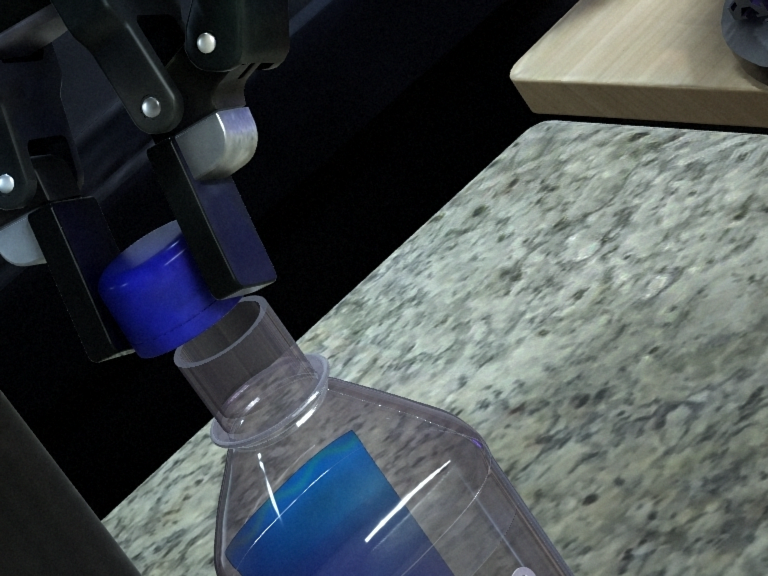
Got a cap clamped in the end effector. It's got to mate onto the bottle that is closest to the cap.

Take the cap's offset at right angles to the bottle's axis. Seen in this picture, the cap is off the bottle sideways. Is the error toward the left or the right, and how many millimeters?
Toward the left, 3 mm
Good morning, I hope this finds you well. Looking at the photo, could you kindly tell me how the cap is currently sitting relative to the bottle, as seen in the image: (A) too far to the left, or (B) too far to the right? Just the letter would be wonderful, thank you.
A
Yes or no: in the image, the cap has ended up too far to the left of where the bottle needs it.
Yes
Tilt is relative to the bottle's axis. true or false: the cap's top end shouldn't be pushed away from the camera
true
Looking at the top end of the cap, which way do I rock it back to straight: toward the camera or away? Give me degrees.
Toward the camera, 7°
